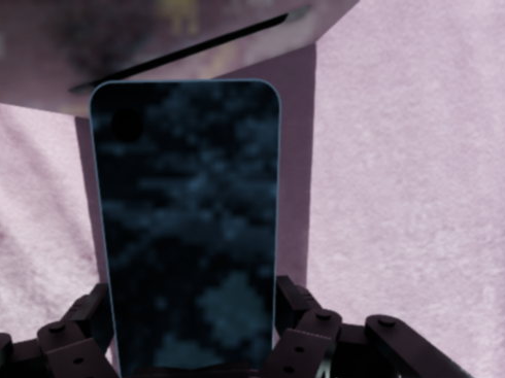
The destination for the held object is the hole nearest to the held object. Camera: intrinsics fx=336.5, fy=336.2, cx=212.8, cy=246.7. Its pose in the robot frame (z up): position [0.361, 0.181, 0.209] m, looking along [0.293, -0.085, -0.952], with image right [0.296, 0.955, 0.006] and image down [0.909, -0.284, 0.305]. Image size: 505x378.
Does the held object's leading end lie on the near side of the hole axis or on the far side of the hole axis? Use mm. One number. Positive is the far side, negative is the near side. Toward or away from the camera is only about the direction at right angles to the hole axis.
1.6
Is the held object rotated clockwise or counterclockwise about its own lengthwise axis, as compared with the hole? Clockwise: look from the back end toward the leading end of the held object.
clockwise
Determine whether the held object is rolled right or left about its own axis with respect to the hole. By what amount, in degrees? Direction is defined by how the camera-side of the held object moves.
3° right
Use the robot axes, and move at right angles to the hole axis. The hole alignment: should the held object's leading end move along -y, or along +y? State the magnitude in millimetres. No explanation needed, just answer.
3.7 mm +y
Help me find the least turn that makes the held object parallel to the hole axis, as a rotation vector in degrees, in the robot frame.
[0, 2, 16]
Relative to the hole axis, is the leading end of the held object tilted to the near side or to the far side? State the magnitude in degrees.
2° to the far side
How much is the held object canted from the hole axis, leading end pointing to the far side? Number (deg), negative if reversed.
2
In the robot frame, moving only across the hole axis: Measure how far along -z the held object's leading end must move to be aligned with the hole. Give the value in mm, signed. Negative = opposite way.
-1.5
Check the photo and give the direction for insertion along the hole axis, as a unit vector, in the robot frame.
[-1.00, 0.00, 0.00]
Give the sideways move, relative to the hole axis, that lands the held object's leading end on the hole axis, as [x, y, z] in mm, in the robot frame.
[0.0, 3.7, 1.5]
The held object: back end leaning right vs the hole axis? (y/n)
no
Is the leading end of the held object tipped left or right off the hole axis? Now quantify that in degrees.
16° right
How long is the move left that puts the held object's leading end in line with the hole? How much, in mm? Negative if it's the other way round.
-3.7
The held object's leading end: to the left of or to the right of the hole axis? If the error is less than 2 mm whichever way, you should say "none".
left
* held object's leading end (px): [184, 80]
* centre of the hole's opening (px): [186, 52]
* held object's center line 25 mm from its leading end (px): [187, 150]
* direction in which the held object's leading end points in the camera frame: [-0.03, -0.96, -0.28]
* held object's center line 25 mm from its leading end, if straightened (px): [204, 147]
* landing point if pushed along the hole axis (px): [177, 57]
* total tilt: 16°
